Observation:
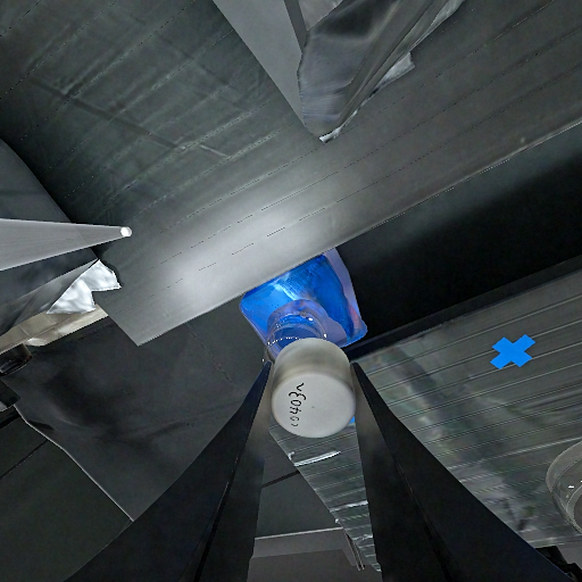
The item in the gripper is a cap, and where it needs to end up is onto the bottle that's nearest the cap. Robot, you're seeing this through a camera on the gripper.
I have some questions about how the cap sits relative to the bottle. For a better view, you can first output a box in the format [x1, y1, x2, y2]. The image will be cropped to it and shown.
[200, 260, 400, 460]
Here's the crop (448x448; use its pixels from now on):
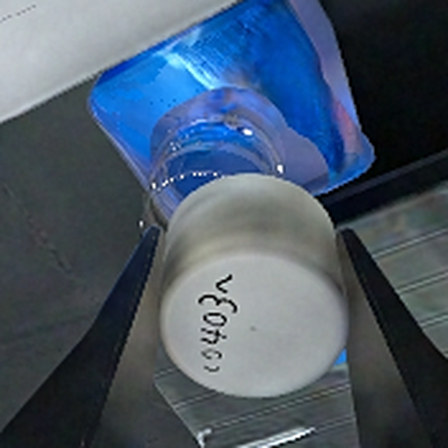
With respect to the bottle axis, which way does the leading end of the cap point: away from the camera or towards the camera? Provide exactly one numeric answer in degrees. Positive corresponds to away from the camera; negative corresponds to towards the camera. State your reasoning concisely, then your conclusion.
If it were straight, the cap would be seen about 39° from end-on
It's seen about 37° from end-on
Its tail end leans 39 - 37 = 2° towards the camera, so its leading end points away from the camera
So: 2
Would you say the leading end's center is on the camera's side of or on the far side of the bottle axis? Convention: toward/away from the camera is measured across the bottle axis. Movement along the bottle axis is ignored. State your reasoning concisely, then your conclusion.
Leading end at (250, 247), bottle at (204, 227)
Gap along the axis ≈ 6.9 mm
Pushed straight on, it lands at (251, 229)
Its miss has a component of 4.8 px towards the camera
Scale that way ≈ 3.28 px/mm
Offset = 4.8 / 3.28 = 1.5 mm
So: Camera's side
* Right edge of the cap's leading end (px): (335, 255)
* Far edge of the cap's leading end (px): (241, 314)
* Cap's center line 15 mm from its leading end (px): (251, 291)
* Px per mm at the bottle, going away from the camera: 3.3
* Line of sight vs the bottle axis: 38°
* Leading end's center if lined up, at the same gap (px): (201, 245)
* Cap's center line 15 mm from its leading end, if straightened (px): (247, 293)
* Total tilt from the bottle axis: 4°
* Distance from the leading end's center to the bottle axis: 11.8 mm
